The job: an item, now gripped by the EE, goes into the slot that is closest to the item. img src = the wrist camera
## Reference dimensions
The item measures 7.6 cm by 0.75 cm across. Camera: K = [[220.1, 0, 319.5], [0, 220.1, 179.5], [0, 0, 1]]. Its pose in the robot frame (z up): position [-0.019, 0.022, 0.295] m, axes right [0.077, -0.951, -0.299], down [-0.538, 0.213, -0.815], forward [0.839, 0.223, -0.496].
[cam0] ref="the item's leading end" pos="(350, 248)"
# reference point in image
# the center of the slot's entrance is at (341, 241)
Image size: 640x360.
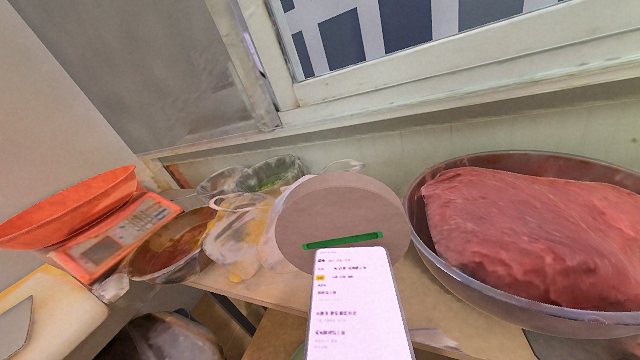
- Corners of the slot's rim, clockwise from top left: (305, 243), (377, 231), (378, 238), (308, 249)
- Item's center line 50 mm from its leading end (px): (353, 292)
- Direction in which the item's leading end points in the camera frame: [0.06, -0.52, 0.85]
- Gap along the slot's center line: 2.5 mm
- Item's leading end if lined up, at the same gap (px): (341, 242)
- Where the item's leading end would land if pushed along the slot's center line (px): (350, 246)
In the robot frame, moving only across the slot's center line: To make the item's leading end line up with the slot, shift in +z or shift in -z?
+z
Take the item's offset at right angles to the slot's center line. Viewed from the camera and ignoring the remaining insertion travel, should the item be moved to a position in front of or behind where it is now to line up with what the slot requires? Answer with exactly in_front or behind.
in_front
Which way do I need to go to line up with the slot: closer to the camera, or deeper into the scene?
Closer to the camera.
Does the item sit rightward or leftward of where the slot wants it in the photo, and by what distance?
Rightward, 9.4 mm
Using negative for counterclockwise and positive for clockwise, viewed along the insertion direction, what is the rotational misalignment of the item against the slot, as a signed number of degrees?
+10°
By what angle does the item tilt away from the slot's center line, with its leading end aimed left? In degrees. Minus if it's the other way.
0
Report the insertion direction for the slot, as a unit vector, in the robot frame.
[1.00, 0.01, 0.00]
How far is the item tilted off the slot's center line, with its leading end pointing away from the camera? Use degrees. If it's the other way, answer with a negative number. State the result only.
1
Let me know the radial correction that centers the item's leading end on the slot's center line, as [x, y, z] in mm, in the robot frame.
[-0.1, 7.5, 10.0]
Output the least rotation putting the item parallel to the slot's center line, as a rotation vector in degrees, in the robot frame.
[0, -1, 0]
